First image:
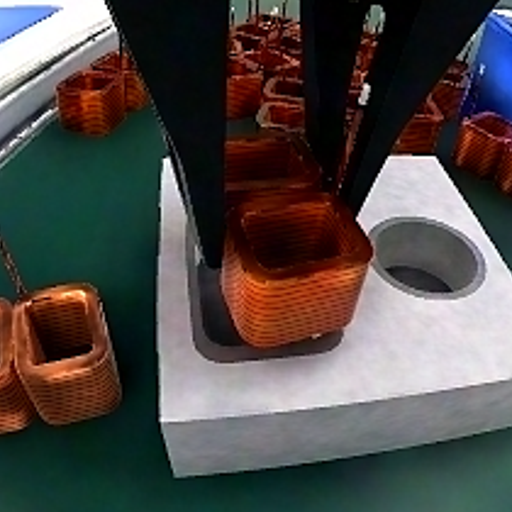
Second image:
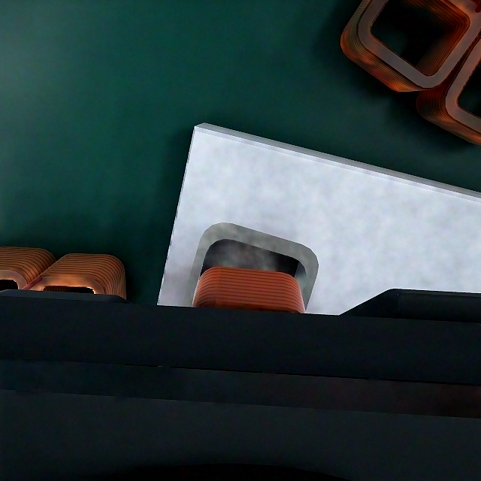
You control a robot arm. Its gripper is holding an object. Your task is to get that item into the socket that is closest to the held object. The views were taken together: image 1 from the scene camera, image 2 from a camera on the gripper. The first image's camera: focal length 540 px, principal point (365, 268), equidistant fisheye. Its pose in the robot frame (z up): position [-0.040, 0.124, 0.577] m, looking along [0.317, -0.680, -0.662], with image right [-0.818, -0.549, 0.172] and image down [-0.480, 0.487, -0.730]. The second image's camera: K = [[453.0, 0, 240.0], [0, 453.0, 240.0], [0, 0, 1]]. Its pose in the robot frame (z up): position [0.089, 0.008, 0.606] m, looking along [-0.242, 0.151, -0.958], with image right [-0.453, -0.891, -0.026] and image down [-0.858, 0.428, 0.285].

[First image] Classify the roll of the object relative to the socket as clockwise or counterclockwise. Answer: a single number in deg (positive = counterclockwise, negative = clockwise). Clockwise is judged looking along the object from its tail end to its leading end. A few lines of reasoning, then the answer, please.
Across its leading end, its midline runs from (212, 270) to (321, 249)
Matched to the socket, that would run from (210, 262) to (324, 257)
So it's rolled about 11° counterclockwise
=> +11
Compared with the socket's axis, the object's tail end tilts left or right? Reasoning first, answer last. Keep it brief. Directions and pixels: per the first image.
Leading end at (268, 259)
50 mm back along its center line: (290, 88)
If it were straight, that would be at (284, 81)
The difference has a component of 6.5 px right
At about 4.84 px/mm, that's 6.5 / 4.84 = 1.3 mm
Its tail end leans asin(1.3 / 50) = 1° that way, so its leading end points left
=> Right
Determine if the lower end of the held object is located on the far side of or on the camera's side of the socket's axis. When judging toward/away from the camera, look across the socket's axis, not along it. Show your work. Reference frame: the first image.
The first image: leading end at (268, 259), socket at (254, 264)
The second image: leading end at (244, 346), socket at (238, 328)
Let g be the gap along the axis, d the offset away from the first image's camera, and s the offset to the right in the first image
s ≈ 3.6 mm
In the first image it looks 1.3 mm out along the axis: 0.74 g + 0.68 d - 0.01 s = 1.3
In the second image it looks 5.5 mm out along the axis: 0.46 g - 0.83 d + 0.3 s = 5.5
Solving: g = 4.4 mm, d = -2.9 mm
=> Camera's side
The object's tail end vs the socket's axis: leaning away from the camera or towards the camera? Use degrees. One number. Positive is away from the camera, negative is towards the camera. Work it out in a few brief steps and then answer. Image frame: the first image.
If it were straight, the object would be seen about 48° from end-on
It's seen about 45° from end-on
Its tail end leans 48 - 45 = 3° towards the camera, so its leading end points away from the camera
=> -3
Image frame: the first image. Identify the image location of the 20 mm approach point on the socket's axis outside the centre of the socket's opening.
(258, 204)
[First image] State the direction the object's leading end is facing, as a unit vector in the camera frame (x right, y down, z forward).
[-0.20, 0.69, 0.70]
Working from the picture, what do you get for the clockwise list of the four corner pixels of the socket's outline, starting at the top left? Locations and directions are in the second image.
(208, 234), (312, 259), (265, 411), (171, 390)
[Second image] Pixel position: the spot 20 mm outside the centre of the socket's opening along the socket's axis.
(236, 362)
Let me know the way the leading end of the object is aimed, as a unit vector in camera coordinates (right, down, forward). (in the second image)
[0.02, -0.34, 0.94]
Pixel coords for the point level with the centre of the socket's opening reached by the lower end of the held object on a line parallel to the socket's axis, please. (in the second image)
(245, 339)
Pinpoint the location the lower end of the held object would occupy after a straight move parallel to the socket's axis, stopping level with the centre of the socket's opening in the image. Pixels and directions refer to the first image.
(267, 272)
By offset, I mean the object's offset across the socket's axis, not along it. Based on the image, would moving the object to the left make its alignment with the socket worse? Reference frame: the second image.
No
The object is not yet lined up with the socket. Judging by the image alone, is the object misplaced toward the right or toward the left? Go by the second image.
Toward the right
